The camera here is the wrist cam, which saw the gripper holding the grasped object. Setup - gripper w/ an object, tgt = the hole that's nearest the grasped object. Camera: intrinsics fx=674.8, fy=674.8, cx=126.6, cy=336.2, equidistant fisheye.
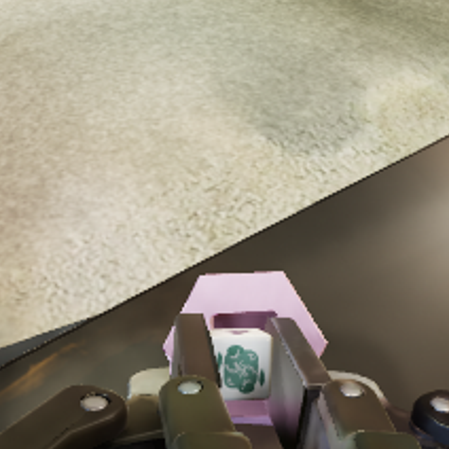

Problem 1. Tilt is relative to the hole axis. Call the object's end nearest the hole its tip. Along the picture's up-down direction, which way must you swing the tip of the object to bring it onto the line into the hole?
Downward
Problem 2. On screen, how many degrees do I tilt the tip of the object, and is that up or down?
6°, down
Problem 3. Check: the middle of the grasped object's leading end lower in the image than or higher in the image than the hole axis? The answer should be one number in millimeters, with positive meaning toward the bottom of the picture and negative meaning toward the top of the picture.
3.3
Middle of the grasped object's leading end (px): (229, 358)
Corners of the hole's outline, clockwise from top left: (209, 312), (276, 310), (278, 379), (211, 380)
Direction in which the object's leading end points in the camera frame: [-0.01, -0.13, 0.99]
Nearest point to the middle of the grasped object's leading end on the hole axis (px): (243, 346)
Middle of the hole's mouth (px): (244, 345)
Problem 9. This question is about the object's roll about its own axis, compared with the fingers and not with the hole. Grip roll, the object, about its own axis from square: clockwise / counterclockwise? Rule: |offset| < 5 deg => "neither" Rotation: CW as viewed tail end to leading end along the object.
neither
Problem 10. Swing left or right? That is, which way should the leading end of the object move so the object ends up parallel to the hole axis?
Right
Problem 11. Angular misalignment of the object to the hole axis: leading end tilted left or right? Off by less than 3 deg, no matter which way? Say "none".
Left
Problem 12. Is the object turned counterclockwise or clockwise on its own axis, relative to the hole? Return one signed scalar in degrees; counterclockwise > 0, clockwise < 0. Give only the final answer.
-3
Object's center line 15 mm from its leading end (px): (239, 368)
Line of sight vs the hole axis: 3 deg
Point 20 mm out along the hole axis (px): (240, 348)
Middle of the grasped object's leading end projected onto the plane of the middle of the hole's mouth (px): (230, 357)
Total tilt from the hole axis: 14 deg
